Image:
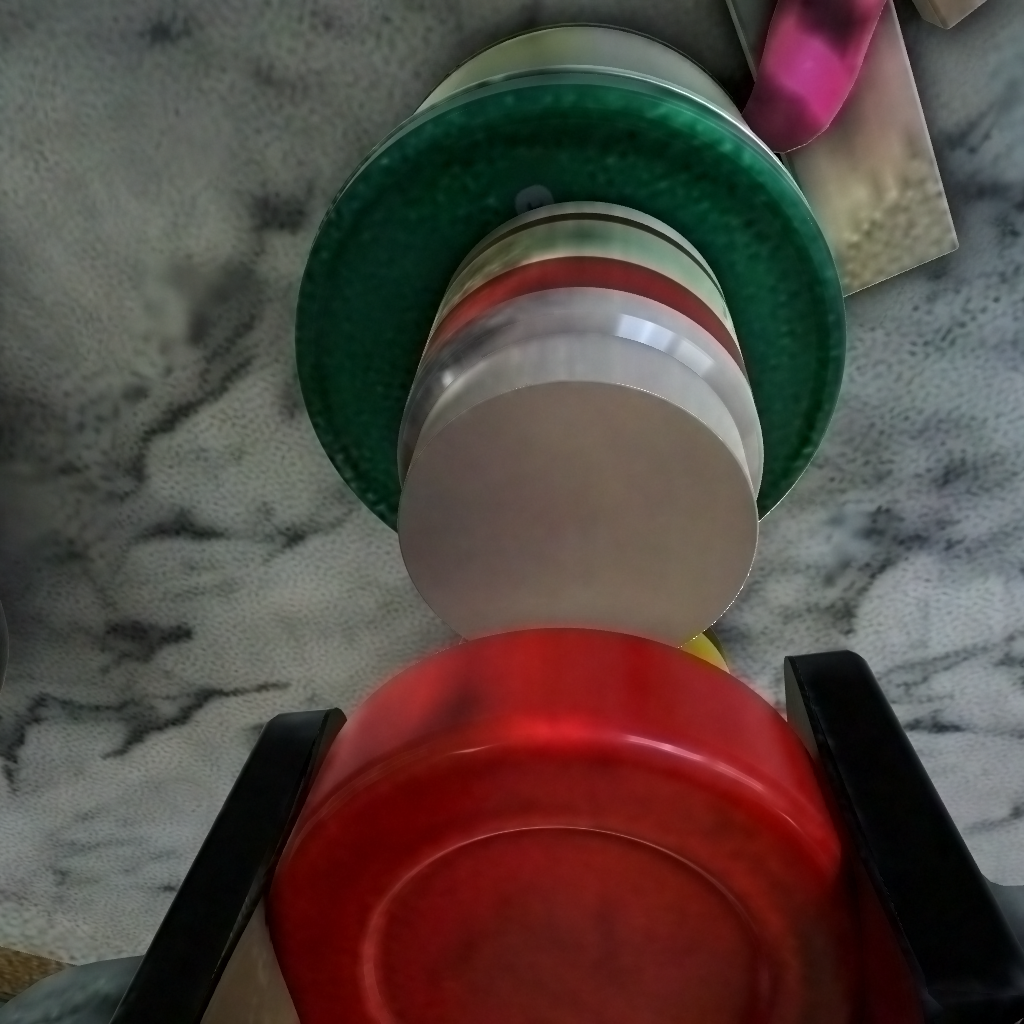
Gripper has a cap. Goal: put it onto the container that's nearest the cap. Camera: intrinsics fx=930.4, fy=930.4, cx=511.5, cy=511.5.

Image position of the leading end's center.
x=566, y=849
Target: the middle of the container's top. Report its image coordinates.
x=575, y=542
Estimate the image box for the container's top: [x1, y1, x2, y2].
[395, 380, 760, 671]
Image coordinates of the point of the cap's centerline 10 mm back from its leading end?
x=564, y=947
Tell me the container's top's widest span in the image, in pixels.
365 px
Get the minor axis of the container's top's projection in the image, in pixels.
291 px
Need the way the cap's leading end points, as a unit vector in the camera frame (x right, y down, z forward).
[0.07, -0.40, 0.91]
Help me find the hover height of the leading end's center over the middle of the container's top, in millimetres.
34 mm
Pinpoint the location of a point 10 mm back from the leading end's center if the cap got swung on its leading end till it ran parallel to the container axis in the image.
x=563, y=963
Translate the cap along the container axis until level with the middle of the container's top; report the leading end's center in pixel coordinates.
x=574, y=594
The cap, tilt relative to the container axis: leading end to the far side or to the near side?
Far side
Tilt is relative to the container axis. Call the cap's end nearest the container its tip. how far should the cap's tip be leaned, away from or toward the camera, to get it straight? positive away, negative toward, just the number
-11.0°
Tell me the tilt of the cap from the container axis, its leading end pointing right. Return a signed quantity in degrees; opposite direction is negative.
-0.1
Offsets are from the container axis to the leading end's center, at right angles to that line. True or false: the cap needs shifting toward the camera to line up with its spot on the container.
True
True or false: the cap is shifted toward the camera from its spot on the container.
False
